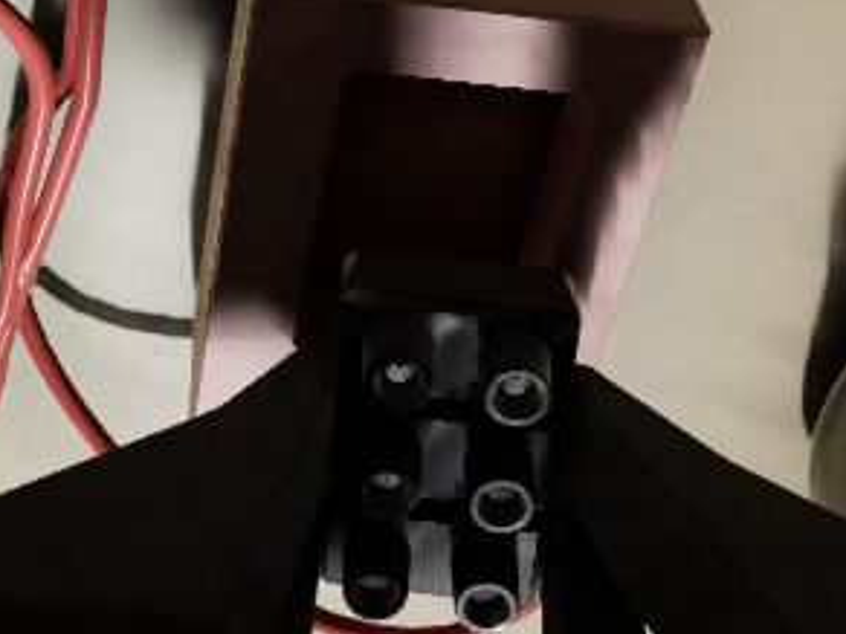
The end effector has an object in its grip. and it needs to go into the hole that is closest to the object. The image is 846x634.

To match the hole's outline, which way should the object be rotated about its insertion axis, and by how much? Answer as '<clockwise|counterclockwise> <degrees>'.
clockwise 4
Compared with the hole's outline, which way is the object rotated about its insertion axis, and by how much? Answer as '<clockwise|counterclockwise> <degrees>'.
counterclockwise 4
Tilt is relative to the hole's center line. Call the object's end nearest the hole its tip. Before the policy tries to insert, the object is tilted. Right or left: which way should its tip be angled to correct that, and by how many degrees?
Left, 3 degrees
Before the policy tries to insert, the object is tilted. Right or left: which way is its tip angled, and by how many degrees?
Right, 3 degrees
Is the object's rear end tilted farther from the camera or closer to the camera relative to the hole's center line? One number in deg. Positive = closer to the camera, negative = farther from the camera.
14
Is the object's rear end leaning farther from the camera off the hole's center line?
no
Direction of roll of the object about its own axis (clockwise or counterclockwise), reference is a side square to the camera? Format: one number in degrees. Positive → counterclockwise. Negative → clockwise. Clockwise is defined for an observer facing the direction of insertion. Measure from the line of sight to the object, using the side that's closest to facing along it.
-7
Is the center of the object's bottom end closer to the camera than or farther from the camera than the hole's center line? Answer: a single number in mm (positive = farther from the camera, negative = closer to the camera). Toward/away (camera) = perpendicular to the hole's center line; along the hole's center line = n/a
15.8
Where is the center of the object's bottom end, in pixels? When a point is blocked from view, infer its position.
(441, 400)
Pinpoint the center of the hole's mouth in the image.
(437, 232)
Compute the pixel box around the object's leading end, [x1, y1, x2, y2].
[319, 242, 573, 548]
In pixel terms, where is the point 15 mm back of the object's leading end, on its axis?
(443, 490)
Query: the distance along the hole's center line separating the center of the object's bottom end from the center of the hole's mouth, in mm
5.8 mm
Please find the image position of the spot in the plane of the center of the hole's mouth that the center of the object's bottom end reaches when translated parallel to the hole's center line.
(435, 358)
